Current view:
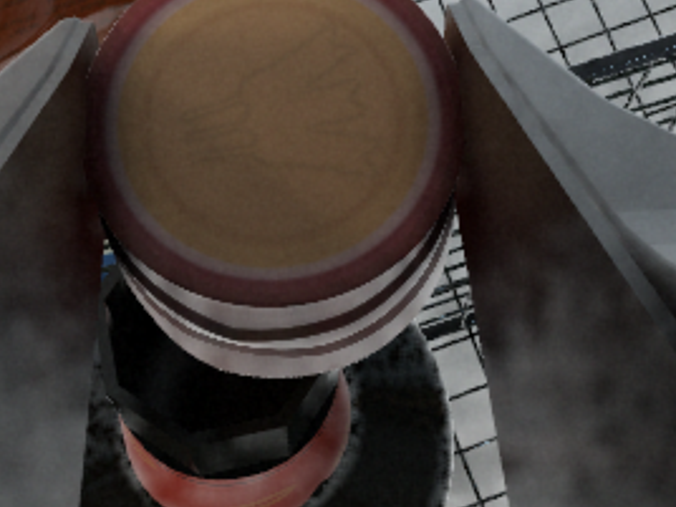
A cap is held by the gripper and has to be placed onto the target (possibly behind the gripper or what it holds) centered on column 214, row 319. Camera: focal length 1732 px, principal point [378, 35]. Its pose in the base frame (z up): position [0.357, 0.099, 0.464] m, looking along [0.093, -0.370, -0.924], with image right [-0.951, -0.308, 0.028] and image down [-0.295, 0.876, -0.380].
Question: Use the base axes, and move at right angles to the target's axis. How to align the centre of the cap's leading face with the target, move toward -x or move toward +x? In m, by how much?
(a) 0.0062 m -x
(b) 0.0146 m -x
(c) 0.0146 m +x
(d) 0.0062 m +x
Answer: d
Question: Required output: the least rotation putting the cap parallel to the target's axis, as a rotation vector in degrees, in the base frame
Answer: [-2, -2, 0]
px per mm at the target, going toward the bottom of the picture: 9.3
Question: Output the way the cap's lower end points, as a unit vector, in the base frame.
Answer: [-0.03, 0.03, -1.00]
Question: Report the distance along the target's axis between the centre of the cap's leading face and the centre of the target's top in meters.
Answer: Can't tell exactly from nearly end-on: probably 0.0110 to 0.0310 m. A look from the side would settle it.
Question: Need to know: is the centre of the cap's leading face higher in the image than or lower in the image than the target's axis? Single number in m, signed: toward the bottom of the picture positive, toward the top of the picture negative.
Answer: -0.0040
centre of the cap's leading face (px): [283, 214]
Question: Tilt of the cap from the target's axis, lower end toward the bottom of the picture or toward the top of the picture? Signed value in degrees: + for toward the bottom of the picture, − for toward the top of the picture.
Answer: 2
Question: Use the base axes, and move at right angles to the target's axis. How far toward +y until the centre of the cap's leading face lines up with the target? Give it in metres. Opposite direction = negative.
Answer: 0.0062
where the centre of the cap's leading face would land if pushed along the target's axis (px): [289, 283]
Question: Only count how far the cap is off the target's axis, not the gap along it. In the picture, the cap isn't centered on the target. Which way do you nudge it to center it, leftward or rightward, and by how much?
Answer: Leftward, 7.8 mm
